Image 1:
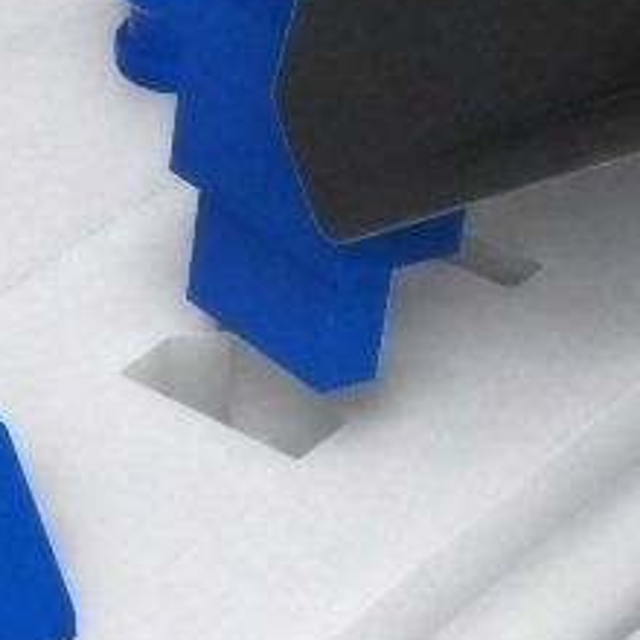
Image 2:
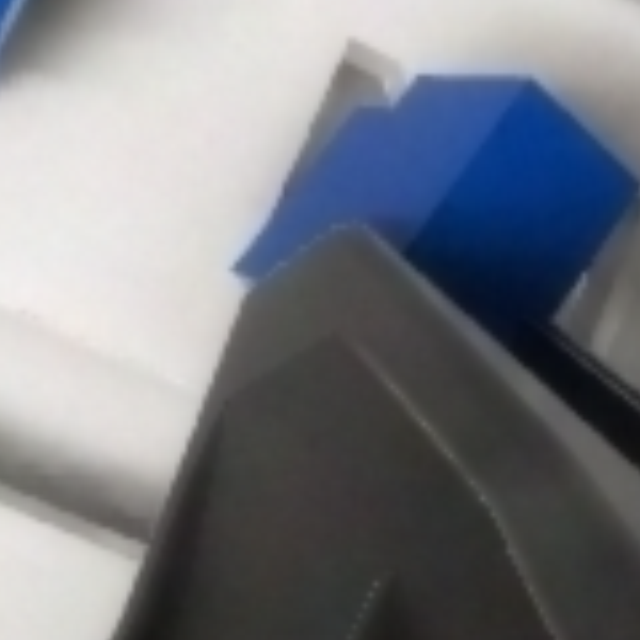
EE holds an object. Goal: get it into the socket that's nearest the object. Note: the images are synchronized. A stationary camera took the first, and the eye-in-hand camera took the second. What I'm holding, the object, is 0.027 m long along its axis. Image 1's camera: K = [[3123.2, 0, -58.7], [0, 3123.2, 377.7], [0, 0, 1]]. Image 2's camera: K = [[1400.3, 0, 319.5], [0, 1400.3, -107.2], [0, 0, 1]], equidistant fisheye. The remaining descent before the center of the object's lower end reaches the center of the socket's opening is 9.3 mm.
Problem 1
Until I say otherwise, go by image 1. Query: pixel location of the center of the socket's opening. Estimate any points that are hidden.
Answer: (245, 385)

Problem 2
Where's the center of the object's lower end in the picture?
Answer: (293, 334)

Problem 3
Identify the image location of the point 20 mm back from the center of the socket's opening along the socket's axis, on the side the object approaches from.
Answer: (244, 175)

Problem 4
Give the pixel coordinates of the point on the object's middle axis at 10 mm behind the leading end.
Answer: (309, 218)

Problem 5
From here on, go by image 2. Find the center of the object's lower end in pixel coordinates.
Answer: (331, 218)

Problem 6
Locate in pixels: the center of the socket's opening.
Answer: (359, 157)

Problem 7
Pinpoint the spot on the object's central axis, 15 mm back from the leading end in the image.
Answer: (416, 240)

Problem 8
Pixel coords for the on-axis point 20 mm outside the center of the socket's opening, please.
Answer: (432, 151)

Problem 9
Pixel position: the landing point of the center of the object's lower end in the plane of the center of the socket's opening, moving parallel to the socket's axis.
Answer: (304, 216)

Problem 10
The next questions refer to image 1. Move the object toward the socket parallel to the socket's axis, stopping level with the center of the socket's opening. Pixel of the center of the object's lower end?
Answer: (292, 429)

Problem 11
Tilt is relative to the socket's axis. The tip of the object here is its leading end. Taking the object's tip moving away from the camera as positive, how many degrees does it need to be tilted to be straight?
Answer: 7°

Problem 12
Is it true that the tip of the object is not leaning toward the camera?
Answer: No

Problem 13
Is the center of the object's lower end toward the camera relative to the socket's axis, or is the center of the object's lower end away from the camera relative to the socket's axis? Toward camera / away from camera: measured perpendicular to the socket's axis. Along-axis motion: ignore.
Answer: toward

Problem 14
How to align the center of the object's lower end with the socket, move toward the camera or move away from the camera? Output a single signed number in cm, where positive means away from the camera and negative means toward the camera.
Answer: 0.6

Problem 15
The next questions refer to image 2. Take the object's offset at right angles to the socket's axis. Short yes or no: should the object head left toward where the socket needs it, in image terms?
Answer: No

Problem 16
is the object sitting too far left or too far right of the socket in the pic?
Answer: too far left
